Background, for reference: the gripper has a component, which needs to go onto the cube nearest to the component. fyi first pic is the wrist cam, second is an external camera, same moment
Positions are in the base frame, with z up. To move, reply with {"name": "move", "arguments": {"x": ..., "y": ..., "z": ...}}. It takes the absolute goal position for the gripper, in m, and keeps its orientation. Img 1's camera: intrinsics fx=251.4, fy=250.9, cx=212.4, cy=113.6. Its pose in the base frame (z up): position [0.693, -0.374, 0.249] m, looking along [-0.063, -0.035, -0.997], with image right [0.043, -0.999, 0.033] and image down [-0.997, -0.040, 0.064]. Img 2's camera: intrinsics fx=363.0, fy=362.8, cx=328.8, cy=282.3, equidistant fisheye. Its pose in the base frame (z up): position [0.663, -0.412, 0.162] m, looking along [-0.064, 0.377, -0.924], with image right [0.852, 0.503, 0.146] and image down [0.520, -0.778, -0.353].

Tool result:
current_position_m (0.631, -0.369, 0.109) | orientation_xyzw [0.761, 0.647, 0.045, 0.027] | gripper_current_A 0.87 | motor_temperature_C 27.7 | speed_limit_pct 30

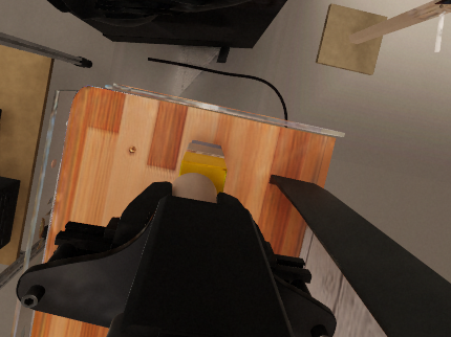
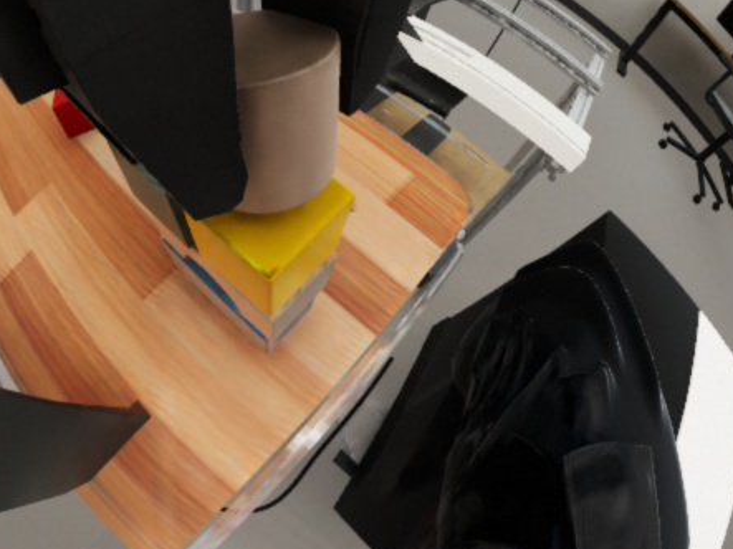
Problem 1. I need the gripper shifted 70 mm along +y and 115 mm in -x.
{"name": "move", "arguments": {"x": 0.516, "y": -0.299, "z": 0.109}}

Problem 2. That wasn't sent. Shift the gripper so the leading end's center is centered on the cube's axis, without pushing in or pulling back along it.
{"name": "move", "arguments": {"x": 0.634, "y": -0.374, "z": 0.109}}
